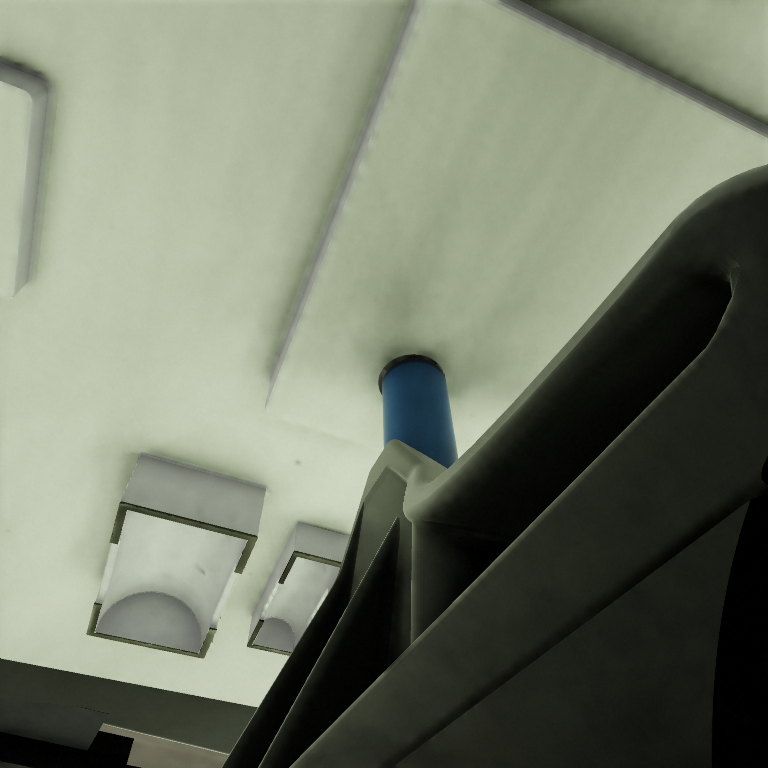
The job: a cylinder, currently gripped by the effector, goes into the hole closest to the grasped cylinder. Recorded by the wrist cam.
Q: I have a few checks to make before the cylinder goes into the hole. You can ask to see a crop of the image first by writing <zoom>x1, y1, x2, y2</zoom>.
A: <zoom>340, 310, 520, 490</zoom>
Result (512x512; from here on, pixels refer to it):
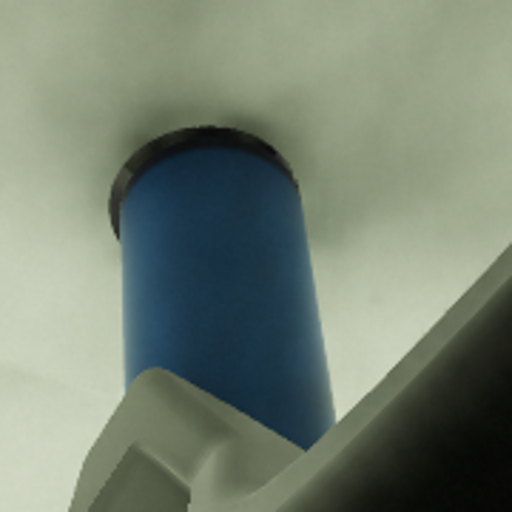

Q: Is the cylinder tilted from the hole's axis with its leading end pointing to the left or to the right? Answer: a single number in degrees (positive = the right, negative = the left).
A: 0
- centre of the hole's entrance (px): [204, 207]
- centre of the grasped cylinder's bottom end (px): [210, 209]
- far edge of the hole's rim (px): [211, 282]
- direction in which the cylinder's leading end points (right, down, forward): [-0.01, -0.58, 0.81]
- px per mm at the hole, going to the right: 11.3

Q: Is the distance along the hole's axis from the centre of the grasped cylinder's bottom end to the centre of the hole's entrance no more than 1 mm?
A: yes
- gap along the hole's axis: 0.5 mm
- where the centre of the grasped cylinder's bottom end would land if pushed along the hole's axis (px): [210, 206]
